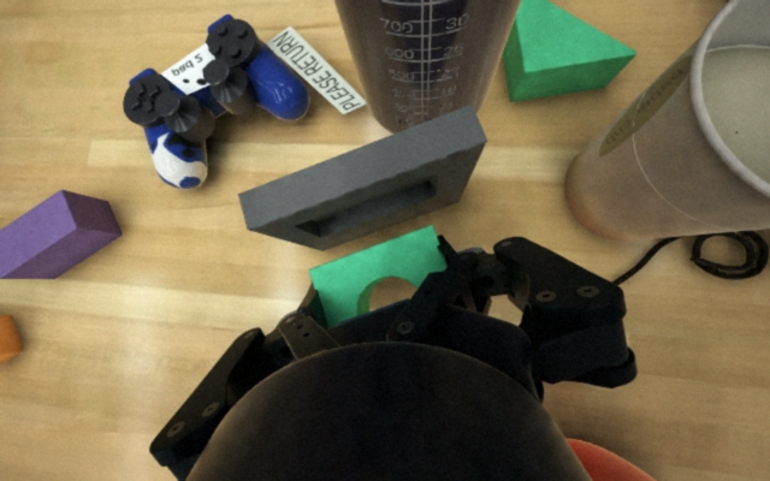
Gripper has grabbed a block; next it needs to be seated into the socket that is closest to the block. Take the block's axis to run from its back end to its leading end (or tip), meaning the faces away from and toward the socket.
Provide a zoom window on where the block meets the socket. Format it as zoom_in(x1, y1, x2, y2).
zoom_in(260, 120, 540, 400)
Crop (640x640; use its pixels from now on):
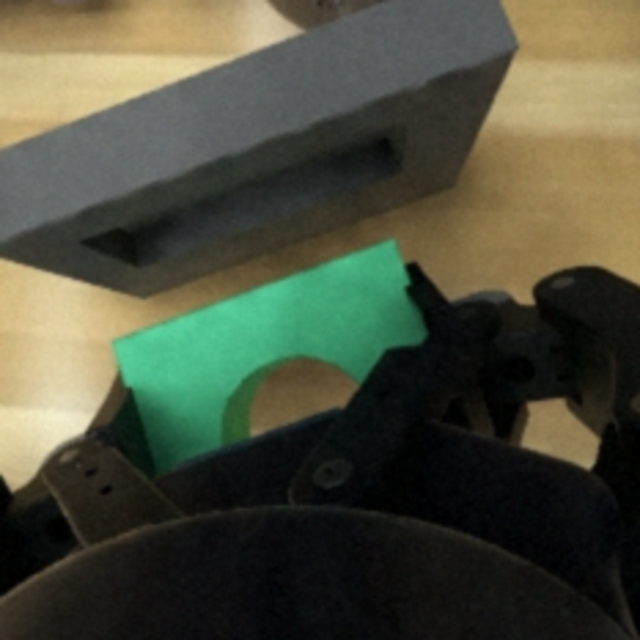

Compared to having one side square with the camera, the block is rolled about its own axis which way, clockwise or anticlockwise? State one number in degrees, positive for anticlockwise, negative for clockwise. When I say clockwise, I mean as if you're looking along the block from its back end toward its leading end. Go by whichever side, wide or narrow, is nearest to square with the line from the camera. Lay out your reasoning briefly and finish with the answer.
Across its leading end, its midline runs from (135, 341) to (392, 248)
Square to the camera, that would run from (130, 341) to (390, 252)
So it's rolled about 8° anticlockwise
Answer: +8
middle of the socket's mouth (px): (255, 204)
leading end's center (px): (261, 296)
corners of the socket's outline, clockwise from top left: (76, 242), (408, 119), (400, 173), (139, 268)
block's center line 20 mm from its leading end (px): (286, 367)
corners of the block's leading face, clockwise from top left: (109, 340), (394, 237), (391, 258), (157, 342)
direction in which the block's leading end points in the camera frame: [-0.33, -0.93, 0.15]
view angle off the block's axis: 82°
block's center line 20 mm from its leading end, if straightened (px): (285, 367)
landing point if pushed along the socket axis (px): (238, 226)
